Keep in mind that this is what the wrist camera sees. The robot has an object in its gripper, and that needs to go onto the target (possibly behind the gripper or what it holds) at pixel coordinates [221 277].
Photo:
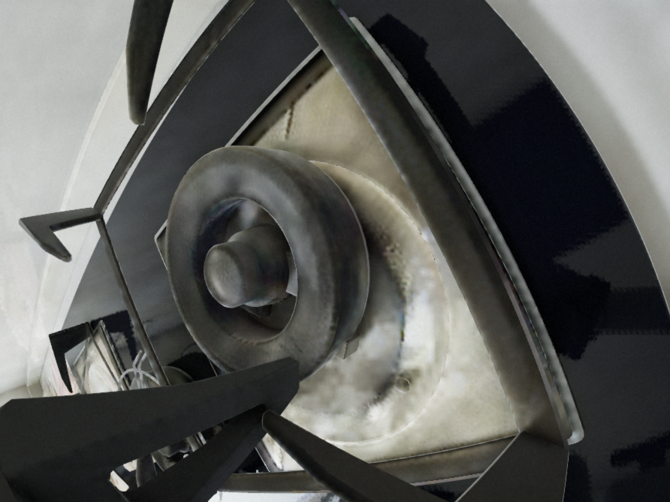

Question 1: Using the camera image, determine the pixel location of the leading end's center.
(228, 284)
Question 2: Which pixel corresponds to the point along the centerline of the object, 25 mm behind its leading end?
(185, 297)
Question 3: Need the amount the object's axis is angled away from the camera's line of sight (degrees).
50
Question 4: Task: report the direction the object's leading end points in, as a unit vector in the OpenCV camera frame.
[0.58, -0.23, 0.78]
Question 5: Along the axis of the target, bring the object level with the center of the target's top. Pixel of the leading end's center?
(234, 282)
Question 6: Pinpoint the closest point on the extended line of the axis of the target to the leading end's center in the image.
(215, 278)
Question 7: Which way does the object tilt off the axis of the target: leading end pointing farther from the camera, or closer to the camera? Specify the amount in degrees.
1° farther
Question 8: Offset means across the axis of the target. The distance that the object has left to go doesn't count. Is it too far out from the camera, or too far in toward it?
Too far in toward the camera, 8.6 mm.
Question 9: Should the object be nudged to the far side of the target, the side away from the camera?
Yes
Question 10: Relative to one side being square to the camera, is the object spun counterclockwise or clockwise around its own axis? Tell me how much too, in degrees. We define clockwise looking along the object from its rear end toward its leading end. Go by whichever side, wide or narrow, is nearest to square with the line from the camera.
13° counterclockwise
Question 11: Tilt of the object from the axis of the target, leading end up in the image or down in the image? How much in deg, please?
0°
